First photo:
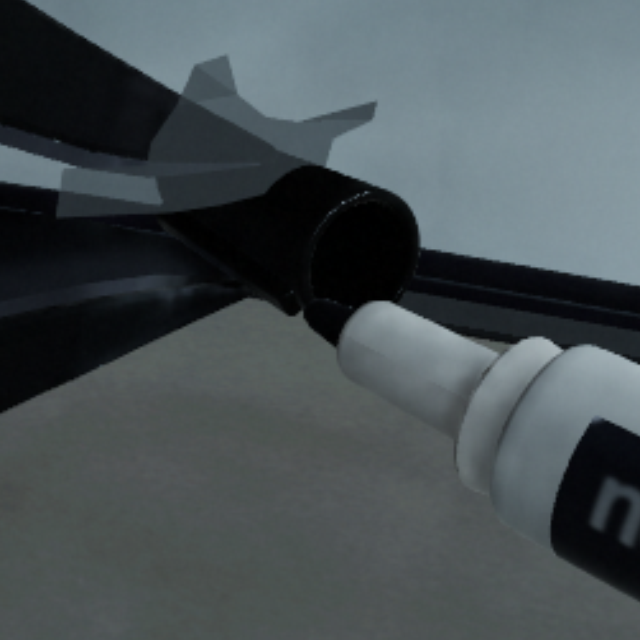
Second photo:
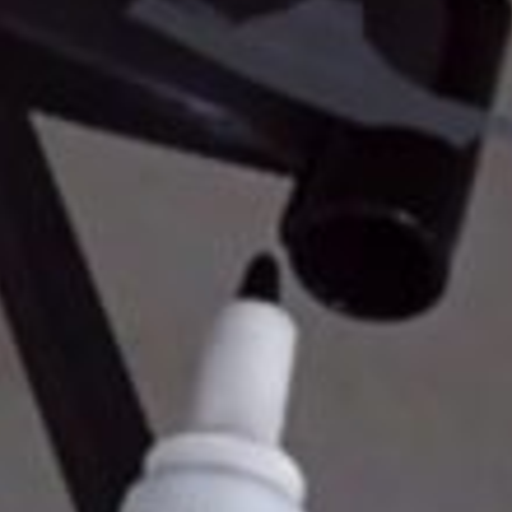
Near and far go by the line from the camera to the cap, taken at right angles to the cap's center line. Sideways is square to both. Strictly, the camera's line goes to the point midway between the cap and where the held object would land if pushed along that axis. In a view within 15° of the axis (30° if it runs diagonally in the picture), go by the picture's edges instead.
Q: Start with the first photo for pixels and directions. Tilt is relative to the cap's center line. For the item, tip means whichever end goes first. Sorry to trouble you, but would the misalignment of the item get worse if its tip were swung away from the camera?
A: No
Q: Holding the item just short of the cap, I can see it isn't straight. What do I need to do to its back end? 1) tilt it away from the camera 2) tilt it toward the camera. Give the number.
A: 2
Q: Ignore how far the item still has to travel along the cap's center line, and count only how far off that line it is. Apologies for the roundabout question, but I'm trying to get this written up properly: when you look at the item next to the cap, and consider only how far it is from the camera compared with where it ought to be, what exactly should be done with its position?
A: Move it farther from the camera
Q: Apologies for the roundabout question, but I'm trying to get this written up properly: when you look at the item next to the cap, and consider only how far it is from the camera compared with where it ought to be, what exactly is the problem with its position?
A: It's too close to the camera
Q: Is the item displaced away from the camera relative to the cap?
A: No
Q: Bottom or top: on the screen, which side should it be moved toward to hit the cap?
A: top
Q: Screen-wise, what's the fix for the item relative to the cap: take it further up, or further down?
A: Take it further up on the screen.
